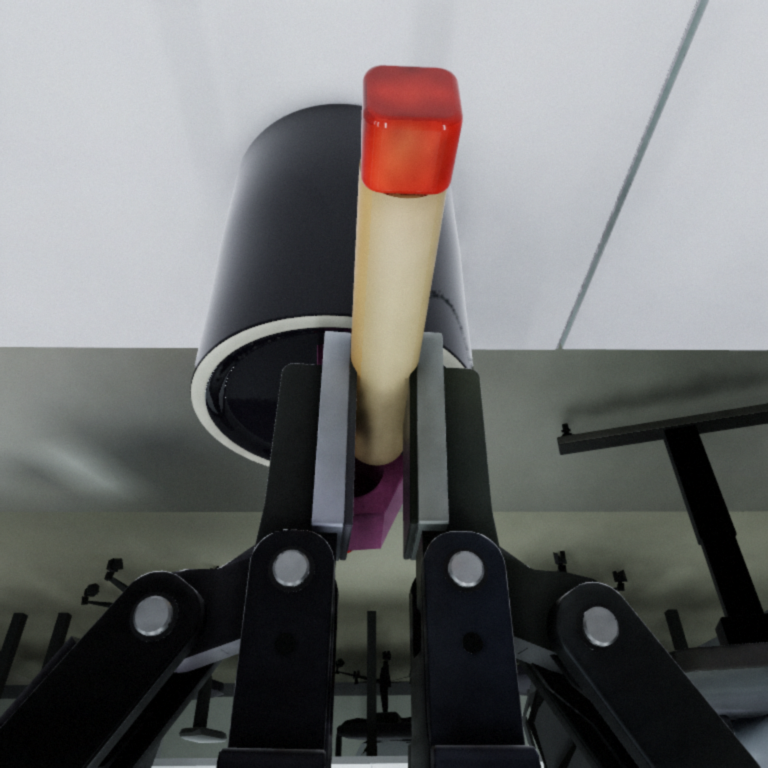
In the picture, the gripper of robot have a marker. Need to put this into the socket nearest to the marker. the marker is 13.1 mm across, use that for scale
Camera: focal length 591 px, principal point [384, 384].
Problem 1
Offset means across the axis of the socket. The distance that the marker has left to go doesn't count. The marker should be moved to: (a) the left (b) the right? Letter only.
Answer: a
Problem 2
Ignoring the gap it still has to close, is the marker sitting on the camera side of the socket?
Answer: No
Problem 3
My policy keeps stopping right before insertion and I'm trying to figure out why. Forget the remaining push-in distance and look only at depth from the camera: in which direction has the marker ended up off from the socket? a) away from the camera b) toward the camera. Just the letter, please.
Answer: a
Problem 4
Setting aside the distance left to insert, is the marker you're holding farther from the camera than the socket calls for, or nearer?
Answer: Farther
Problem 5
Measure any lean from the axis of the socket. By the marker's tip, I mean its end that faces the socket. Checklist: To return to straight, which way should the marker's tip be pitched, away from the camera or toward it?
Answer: The tip should be pitched 5.4° toward the camera.
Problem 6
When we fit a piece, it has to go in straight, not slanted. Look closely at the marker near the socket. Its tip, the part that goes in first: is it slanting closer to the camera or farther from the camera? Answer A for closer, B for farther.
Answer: B
